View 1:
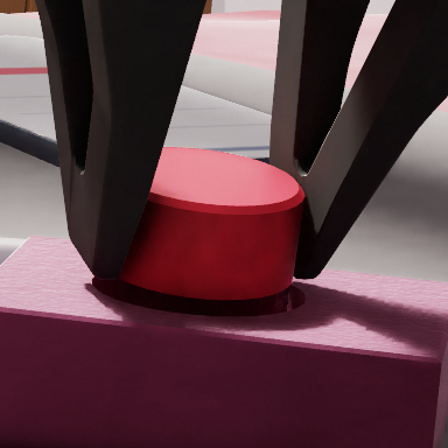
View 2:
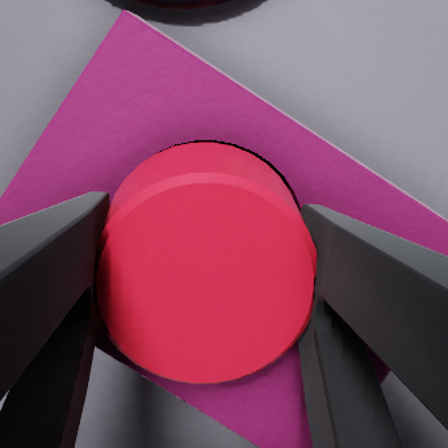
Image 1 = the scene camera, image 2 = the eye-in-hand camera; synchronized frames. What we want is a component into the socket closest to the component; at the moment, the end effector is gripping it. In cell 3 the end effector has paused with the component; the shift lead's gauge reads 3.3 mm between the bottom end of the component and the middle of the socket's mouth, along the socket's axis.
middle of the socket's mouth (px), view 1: (199, 289)
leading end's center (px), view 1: (193, 265)
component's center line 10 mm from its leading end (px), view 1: (201, 201)
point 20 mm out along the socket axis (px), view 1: (210, 157)
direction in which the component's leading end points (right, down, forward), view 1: [-0.13, 0.93, 0.34]
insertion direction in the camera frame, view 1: [-0.08, 0.96, 0.25]
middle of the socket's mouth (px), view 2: (205, 239)
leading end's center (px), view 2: (203, 236)
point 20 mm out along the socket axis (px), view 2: (210, 298)
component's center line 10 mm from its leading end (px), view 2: (204, 269)
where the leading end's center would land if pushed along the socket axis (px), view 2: (202, 228)
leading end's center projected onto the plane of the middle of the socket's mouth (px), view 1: (191, 286)
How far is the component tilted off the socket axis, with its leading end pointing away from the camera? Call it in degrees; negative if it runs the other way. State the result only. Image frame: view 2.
-6
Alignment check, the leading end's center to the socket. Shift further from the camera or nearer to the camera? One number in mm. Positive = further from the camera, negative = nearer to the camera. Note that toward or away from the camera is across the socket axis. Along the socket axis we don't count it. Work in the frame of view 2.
2
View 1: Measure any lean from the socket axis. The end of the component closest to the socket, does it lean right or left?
It leans left.
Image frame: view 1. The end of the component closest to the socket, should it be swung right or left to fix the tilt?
It should be swung right.
